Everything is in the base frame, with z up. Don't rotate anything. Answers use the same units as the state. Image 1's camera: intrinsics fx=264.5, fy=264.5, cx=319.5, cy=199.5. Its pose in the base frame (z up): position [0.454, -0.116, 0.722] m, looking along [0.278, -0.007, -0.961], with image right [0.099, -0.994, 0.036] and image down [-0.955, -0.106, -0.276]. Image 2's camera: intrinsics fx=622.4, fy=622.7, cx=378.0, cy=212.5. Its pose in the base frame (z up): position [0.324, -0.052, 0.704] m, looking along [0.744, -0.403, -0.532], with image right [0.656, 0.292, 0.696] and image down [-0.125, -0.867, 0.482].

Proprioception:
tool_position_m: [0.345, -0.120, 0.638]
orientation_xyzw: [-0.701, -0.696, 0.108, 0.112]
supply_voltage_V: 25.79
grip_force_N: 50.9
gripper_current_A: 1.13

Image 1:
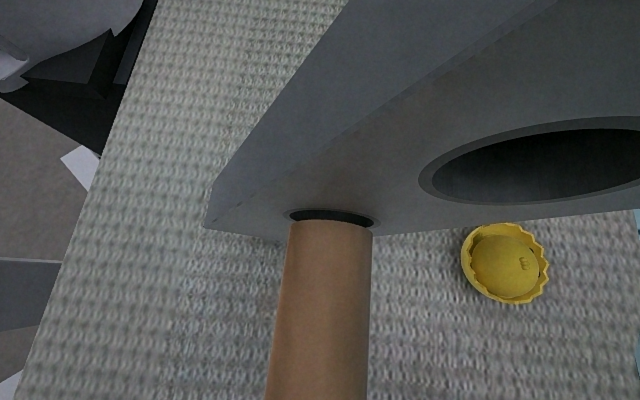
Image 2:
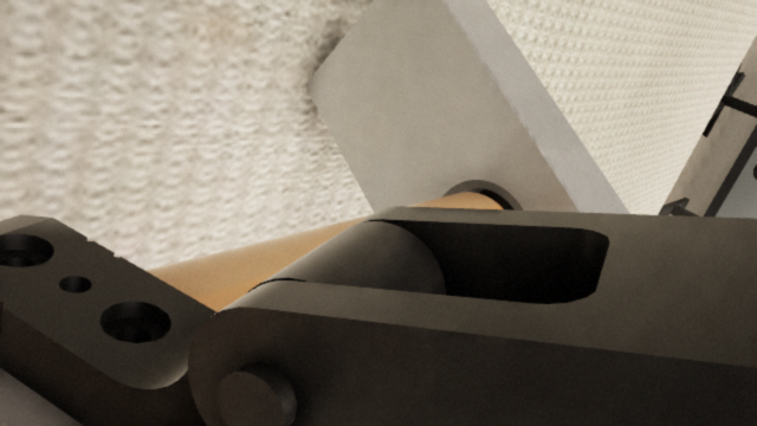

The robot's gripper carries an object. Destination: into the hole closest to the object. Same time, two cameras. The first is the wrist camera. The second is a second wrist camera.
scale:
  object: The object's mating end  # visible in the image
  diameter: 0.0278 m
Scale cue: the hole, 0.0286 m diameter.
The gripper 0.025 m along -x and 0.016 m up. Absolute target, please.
[0.320, -0.120, 0.654]
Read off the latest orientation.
[-0.701, -0.696, 0.108, 0.112]
